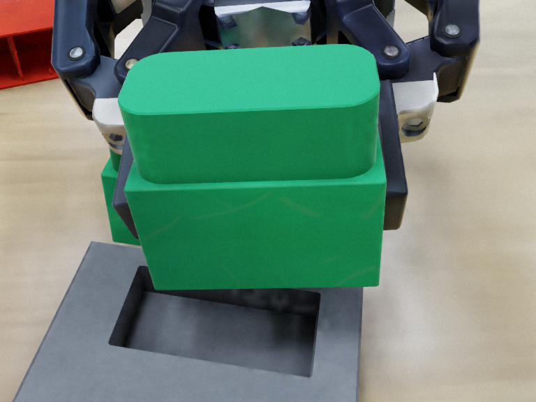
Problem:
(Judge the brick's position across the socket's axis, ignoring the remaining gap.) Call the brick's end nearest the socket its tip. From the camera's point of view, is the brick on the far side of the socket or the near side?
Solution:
The far side

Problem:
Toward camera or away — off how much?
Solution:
3 mm away from the camera.

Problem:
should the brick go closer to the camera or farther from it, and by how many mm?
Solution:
closer to the camera, 3 mm

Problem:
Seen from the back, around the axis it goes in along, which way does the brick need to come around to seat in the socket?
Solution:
Clockwise

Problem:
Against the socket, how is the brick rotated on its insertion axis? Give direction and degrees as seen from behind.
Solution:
Anticlockwise 6°

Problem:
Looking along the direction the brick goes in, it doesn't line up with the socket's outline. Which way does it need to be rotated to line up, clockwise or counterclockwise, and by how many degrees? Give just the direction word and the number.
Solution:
clockwise 6

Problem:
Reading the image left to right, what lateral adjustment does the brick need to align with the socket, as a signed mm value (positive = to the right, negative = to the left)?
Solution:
-14 mm

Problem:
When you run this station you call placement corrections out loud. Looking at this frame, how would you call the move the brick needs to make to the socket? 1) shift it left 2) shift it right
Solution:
1

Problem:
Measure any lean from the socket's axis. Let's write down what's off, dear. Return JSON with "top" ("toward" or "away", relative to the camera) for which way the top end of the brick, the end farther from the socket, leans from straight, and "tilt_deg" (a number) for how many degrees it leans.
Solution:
{"top": "away", "tilt_deg": 2}

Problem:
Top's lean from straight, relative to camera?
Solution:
2° away from the camera.

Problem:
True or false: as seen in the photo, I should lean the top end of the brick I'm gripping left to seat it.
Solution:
False

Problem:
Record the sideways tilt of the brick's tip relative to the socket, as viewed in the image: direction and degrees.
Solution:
Right, 8°

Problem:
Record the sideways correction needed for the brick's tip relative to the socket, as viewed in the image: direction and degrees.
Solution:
Left, 8°
